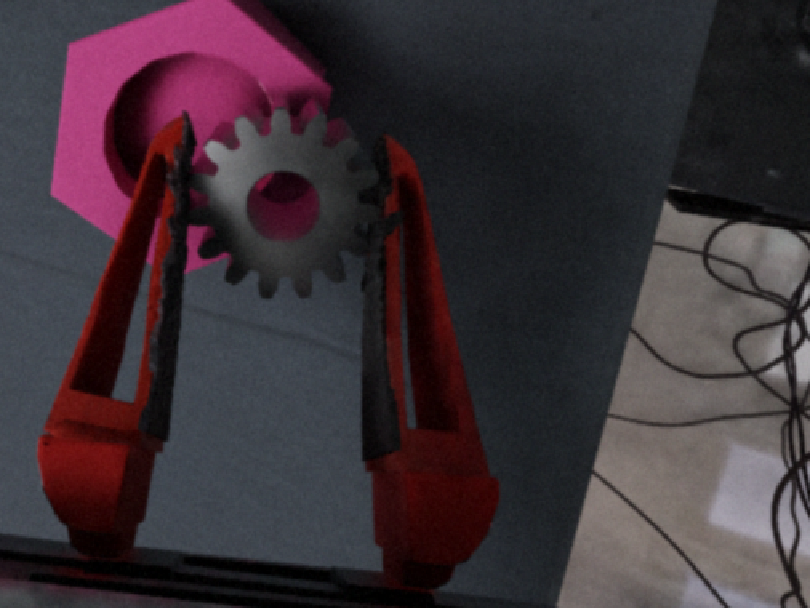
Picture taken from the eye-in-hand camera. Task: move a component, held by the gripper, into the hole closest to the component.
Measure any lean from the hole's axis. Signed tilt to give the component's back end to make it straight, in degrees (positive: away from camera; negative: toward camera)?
+4°
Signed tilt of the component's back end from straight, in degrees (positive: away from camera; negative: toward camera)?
-4°
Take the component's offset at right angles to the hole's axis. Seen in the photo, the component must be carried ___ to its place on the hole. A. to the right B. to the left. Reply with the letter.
B
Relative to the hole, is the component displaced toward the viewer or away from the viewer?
Away from the viewer
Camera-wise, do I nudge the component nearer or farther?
nearer
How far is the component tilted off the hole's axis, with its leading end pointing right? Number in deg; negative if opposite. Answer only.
8
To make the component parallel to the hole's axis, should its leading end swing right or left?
Left
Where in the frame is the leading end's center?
[282, 175]
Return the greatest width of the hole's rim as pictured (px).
177 px
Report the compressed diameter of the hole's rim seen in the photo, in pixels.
170 px
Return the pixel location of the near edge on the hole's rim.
[169, 54]
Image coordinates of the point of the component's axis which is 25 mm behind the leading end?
[282, 206]
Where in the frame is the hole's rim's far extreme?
[217, 221]
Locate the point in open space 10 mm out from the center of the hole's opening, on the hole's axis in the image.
[193, 149]
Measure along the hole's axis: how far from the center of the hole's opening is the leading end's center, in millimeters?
Unclear from nearly end-on: about 0 to 13 mm. A side view would help.
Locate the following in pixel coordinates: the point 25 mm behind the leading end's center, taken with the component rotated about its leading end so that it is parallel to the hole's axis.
[301, 209]
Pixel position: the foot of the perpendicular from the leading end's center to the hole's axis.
[193, 148]
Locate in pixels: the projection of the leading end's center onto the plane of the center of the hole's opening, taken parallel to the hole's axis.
[278, 166]
